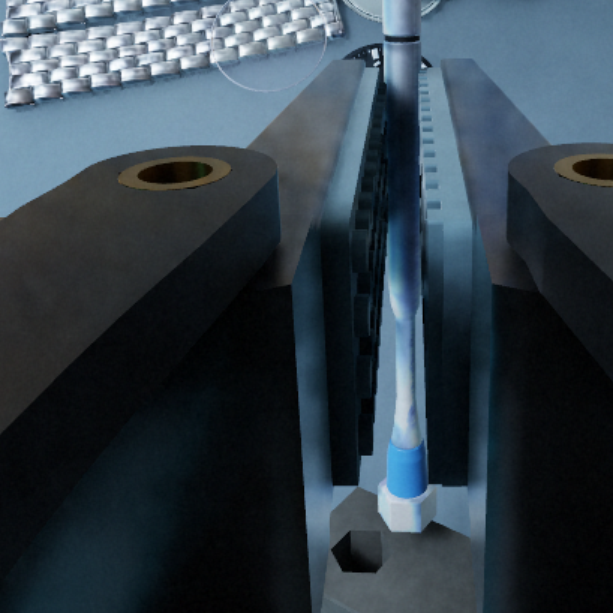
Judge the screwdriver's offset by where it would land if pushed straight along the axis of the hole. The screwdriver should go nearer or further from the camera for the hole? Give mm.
Nearer, 2.5 mm.
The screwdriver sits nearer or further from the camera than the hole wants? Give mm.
Further, 2.5 mm.
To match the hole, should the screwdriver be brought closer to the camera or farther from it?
Closer
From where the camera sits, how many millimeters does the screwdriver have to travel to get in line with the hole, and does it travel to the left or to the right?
7.6 mm, to the left
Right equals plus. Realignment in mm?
-7.6 mm
